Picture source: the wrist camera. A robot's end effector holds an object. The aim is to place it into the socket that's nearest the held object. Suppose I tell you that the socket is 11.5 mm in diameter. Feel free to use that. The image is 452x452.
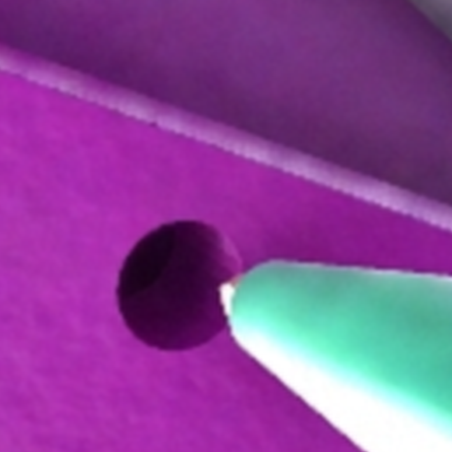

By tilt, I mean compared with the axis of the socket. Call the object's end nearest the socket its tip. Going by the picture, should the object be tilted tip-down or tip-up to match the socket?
tip-up

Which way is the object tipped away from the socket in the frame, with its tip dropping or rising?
dropping

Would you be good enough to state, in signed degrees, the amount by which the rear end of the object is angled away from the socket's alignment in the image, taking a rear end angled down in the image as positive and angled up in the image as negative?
-4.0°

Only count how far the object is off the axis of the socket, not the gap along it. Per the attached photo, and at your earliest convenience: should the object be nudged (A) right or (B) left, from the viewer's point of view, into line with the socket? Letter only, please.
B

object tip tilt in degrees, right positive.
-3.7

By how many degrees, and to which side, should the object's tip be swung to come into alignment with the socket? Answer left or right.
3.7 degrees, right
